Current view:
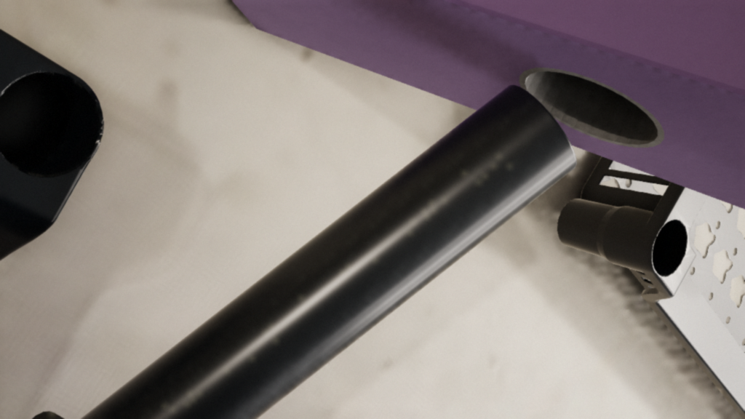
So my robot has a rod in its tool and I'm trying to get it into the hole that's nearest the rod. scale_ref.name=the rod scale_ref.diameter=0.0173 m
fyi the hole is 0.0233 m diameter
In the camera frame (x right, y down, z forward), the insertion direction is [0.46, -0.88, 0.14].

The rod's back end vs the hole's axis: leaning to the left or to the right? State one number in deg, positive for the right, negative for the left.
-25
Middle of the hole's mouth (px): (589, 109)
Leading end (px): (541, 126)
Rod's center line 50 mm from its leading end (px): (302, 314)
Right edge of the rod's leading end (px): (576, 166)
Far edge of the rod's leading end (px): (535, 140)
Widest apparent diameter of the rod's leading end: 105 px
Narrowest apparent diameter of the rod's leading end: 29 px
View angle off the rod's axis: 74°
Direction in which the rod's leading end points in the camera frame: [0.79, -0.61, 0.07]
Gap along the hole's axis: 6.4 mm
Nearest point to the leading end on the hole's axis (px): (573, 142)
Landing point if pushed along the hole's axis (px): (558, 93)
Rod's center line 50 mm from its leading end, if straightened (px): (405, 401)
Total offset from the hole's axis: 5.8 mm
